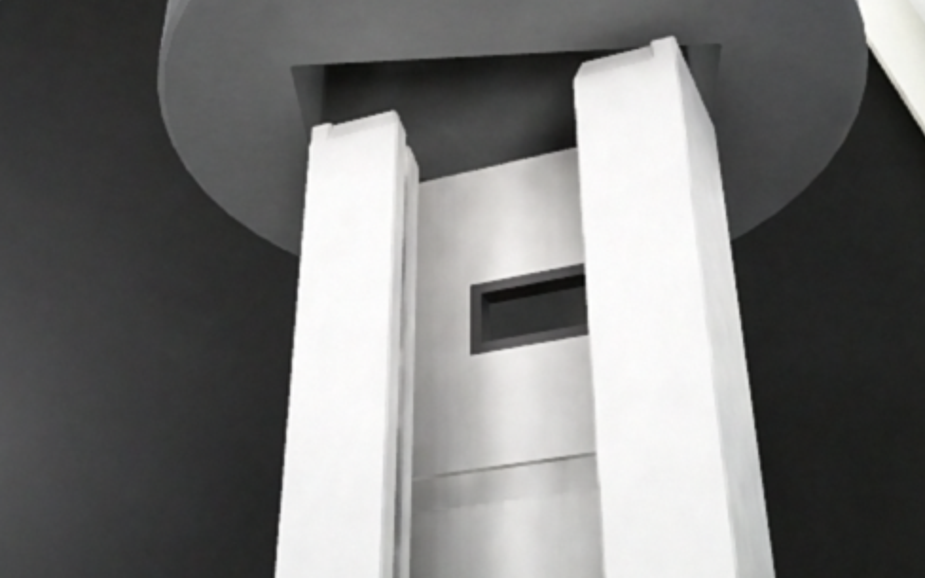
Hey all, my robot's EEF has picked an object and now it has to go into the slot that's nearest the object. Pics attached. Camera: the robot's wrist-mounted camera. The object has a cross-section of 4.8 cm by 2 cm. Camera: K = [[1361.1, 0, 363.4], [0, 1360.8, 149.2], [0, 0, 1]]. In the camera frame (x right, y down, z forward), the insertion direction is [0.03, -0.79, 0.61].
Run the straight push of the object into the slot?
Not yet. Roll the object 19 degrees clockwise, as seen from its tail end. Then guide it straight in.
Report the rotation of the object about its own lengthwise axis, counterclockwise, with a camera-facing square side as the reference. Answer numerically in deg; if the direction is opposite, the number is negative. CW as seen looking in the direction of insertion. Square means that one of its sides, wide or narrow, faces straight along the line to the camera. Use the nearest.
19
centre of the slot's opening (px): [505, 117]
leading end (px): [510, 126]
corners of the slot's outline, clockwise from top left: [289, 65], [721, 43], [704, 166], [317, 182]
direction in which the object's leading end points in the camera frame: [0.04, -0.81, 0.58]
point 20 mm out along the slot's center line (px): [510, 246]
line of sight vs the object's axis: 53 degrees
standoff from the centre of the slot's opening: 1.4 mm
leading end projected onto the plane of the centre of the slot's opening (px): [510, 118]
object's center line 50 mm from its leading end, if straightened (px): [527, 492]
